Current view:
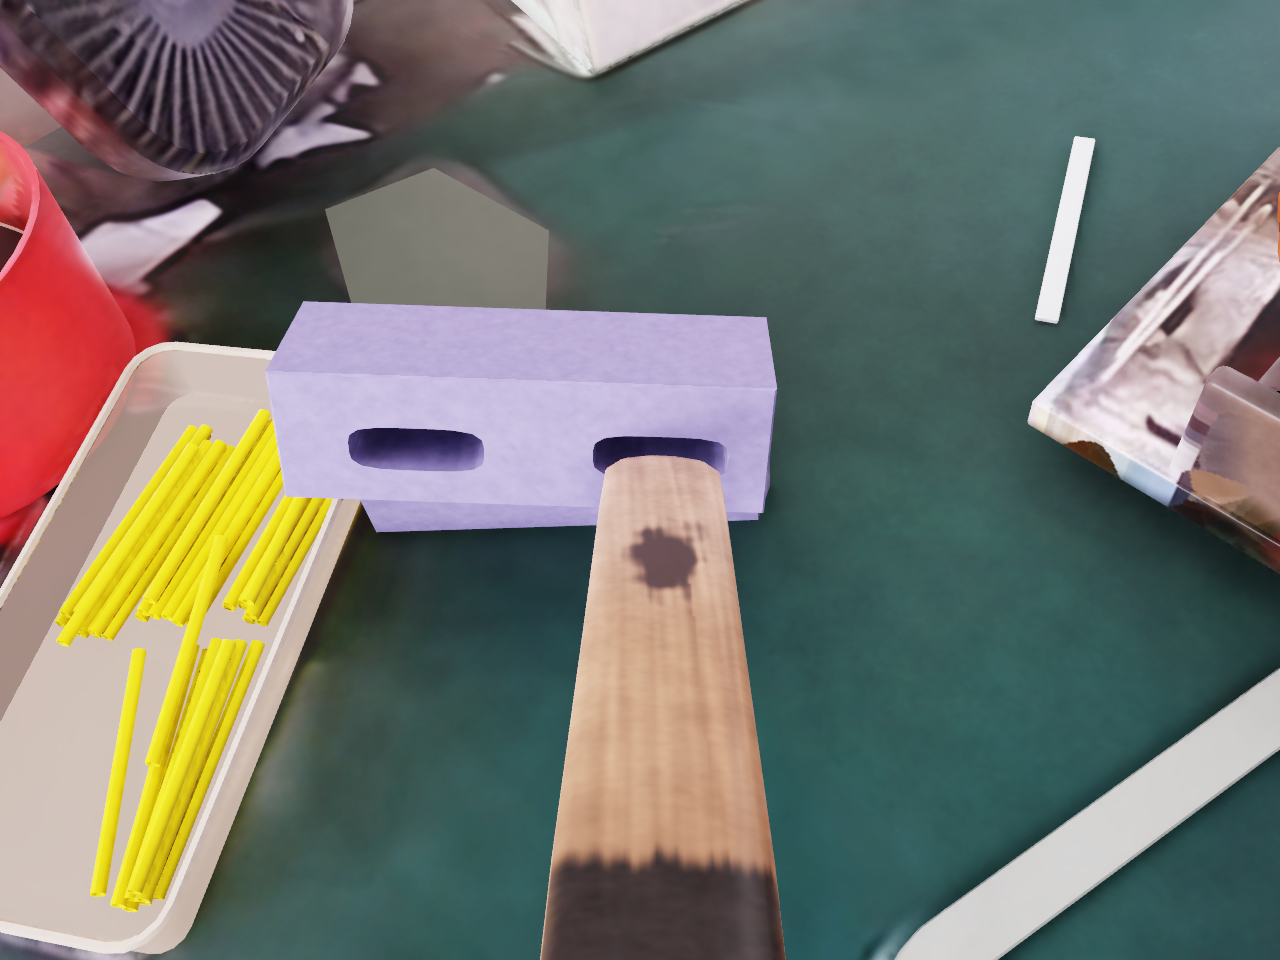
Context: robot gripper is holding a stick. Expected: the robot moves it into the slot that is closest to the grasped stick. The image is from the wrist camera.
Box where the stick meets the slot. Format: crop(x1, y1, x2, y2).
crop(420, 310, 900, 790)
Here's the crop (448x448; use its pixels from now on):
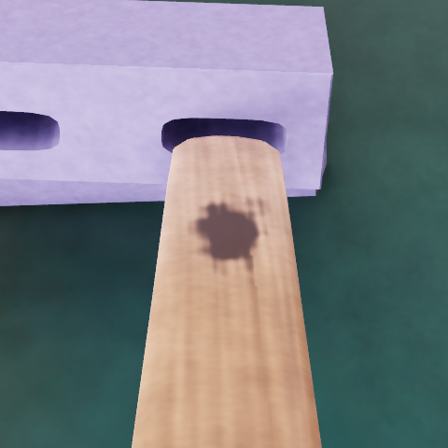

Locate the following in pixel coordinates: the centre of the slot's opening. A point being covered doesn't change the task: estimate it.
(224, 138)

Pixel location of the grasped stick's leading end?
(226, 139)

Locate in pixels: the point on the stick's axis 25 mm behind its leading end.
(226, 201)

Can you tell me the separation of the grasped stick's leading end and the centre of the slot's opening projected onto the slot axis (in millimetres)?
6.9

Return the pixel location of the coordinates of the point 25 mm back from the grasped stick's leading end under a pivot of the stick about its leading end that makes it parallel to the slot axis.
(226, 211)

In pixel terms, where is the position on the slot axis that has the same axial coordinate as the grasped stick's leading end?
(224, 156)

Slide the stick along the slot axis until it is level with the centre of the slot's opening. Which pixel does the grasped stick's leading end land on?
(226, 121)

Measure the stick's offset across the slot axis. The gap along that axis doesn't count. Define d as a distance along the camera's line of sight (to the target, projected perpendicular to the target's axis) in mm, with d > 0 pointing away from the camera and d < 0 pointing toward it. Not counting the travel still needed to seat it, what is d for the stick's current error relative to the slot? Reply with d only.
-4.2

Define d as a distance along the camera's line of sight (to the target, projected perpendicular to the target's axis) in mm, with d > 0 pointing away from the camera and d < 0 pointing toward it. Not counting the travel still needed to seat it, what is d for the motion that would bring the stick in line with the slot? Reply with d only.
4.2

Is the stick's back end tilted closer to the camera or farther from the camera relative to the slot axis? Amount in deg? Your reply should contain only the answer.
5° closer

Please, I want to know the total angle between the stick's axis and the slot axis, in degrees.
5
